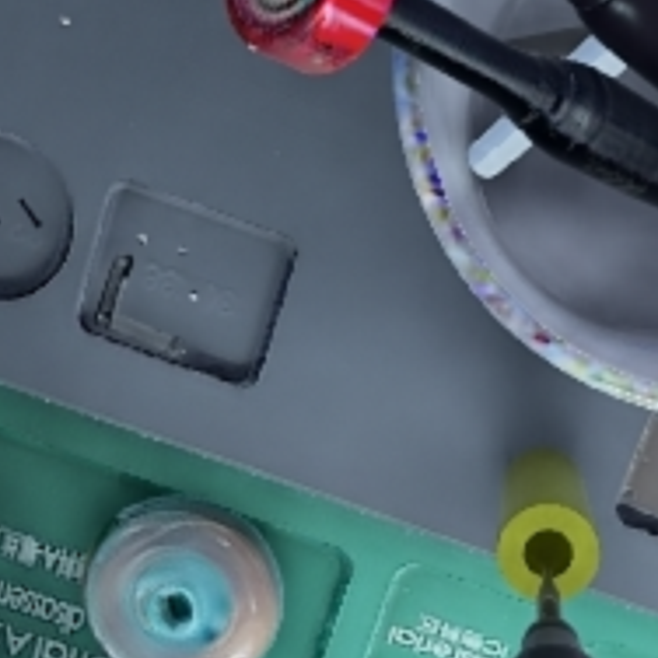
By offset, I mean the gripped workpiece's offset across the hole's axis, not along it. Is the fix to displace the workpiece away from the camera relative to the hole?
No
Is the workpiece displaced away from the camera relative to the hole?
Yes
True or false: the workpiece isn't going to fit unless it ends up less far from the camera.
True
